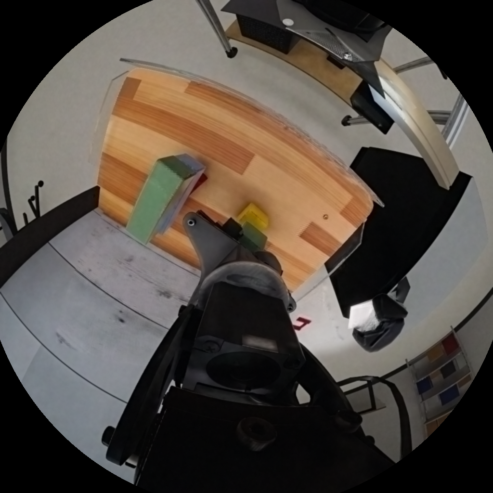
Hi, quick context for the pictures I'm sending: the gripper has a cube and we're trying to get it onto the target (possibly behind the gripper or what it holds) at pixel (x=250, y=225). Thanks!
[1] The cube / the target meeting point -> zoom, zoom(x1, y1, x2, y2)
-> zoom(210, 180, 310, 280)
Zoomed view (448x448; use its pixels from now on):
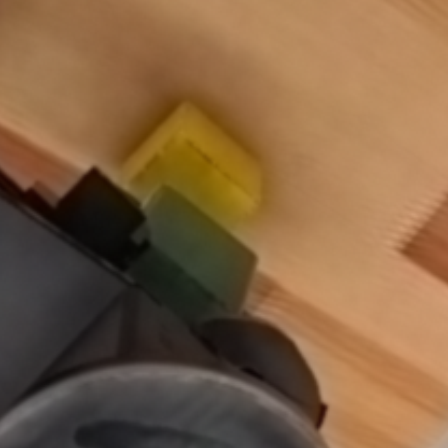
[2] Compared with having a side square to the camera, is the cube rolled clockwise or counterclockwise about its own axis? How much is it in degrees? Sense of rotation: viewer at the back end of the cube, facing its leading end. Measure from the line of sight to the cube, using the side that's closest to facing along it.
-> 13° clockwise
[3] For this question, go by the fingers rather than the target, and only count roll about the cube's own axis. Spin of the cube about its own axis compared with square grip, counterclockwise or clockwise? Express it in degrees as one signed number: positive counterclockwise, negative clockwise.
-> 5
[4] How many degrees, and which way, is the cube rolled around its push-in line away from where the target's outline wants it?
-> 6° counterclockwise.
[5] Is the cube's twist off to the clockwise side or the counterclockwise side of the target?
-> counterclockwise
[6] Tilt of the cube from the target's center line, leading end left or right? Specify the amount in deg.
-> 9° right
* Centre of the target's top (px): (183, 204)
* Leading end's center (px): (175, 259)
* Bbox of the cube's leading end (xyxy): [93, 176, 262, 334]
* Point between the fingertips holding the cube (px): (153, 289)
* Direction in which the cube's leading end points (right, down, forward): [0.24, -0.49, 0.84]
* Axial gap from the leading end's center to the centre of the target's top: 29.4 mm
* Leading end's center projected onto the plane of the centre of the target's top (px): (184, 203)
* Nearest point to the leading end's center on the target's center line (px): (174, 260)
